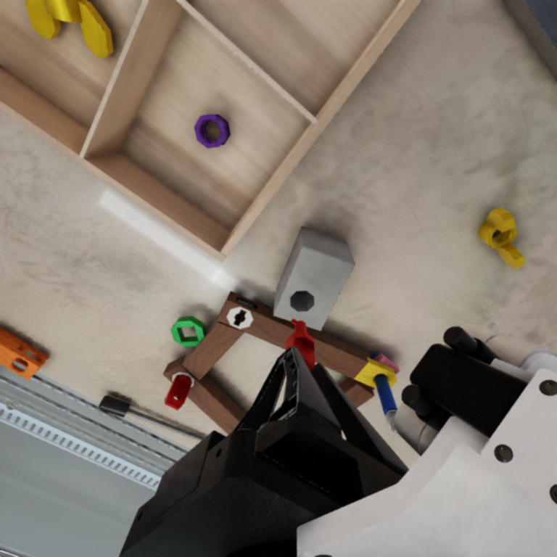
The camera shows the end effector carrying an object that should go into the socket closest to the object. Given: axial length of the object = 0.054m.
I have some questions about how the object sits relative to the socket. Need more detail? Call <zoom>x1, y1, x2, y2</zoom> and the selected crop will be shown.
<zoom>250, 270, 360, 380</zoom>
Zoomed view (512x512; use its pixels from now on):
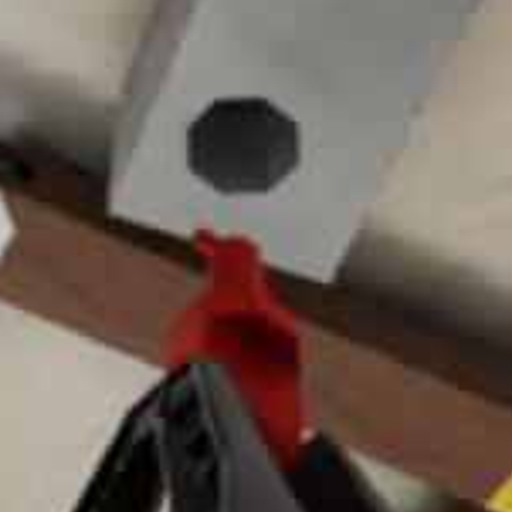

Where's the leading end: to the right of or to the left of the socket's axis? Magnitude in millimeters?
left, 1.5 mm

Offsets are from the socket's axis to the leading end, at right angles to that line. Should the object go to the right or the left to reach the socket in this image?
The right
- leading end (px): (234, 251)
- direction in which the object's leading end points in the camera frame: [0.07, -0.46, 0.88]
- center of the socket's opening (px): (242, 146)
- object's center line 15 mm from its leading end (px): (234, 312)

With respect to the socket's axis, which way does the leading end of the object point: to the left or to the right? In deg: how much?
right, 1°

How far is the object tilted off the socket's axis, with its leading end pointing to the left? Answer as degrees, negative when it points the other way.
-1
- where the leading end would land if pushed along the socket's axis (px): (233, 155)

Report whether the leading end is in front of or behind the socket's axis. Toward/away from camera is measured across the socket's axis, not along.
behind

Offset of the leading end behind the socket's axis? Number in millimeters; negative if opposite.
+1.7
